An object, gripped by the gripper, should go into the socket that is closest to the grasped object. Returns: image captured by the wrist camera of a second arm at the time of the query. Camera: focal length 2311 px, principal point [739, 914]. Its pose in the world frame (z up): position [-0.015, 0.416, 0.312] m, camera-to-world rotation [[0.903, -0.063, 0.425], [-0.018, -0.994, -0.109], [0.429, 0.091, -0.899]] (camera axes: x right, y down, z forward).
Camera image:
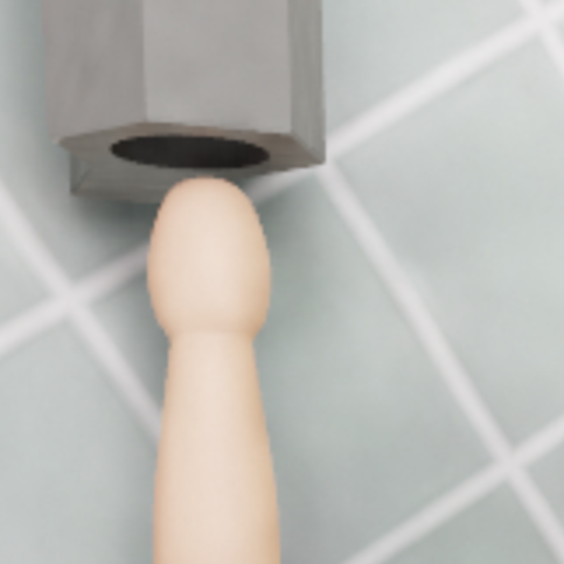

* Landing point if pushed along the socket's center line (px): [206, 148]
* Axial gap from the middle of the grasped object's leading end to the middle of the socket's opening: 3 mm
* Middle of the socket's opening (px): [190, 152]
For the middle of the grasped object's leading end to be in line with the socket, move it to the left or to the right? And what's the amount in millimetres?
2 mm left
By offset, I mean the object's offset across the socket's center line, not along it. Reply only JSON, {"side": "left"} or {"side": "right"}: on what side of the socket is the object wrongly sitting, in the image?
{"side": "right"}
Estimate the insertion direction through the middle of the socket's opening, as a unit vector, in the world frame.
[0.01, 1.00, 0.00]
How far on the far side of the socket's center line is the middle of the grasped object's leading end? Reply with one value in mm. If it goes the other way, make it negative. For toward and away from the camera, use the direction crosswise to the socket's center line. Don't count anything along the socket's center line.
-2
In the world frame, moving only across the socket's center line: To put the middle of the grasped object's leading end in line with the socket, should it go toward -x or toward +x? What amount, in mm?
1 mm -x
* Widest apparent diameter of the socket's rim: 160 px
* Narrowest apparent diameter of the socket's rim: 34 px
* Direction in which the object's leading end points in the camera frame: [0.00, -0.99, -0.11]
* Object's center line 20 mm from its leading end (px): [211, 356]
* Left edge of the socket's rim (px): [109, 149]
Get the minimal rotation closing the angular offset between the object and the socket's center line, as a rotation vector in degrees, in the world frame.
[0, 0, 0]
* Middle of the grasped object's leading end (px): [207, 179]
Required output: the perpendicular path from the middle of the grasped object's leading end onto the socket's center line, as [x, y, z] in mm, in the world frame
[-1.2, 0.0, -2.8]
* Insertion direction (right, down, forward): [-0.01, -0.99, -0.10]
